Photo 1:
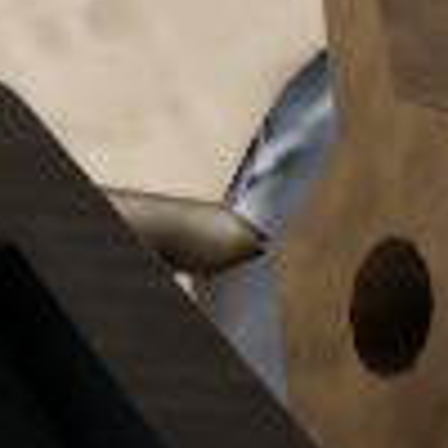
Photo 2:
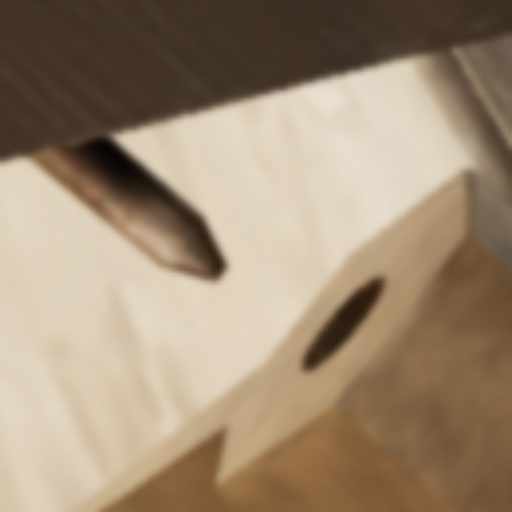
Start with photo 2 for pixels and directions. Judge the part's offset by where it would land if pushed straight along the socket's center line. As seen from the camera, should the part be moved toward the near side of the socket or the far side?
near
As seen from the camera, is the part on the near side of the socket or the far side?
far
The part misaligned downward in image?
Yes
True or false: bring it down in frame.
False
